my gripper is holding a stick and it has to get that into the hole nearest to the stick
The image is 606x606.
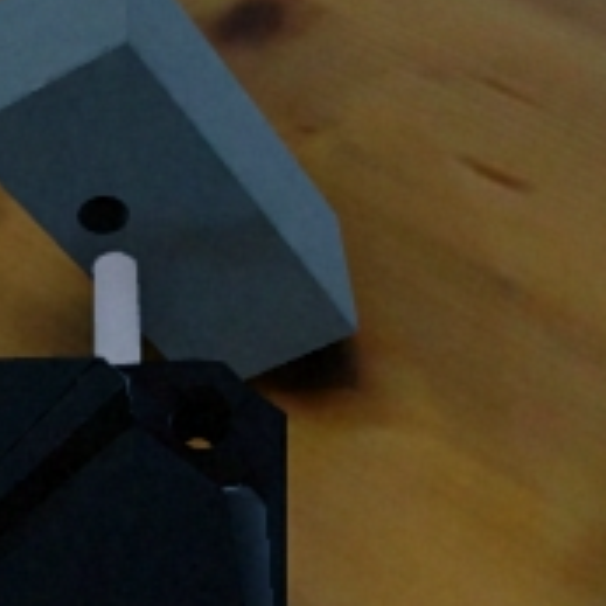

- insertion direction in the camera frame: [-0.01, -0.75, 0.66]
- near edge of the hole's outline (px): [102, 196]
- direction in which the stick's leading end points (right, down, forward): [-0.01, -0.82, 0.57]
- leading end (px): [115, 264]
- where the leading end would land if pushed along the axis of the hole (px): [114, 241]
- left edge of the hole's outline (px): [77, 216]
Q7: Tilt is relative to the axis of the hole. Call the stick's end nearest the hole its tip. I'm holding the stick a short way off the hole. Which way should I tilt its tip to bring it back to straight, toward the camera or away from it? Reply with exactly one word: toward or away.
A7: away
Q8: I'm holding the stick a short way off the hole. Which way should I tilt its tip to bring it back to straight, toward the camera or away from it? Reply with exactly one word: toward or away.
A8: away
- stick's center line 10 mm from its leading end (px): [116, 312]
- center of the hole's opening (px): [103, 215]
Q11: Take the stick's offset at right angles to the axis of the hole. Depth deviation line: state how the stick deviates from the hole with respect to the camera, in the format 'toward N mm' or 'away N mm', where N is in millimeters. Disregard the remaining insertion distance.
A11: away 6.2 mm
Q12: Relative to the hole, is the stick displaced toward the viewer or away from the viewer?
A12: Away from the viewer
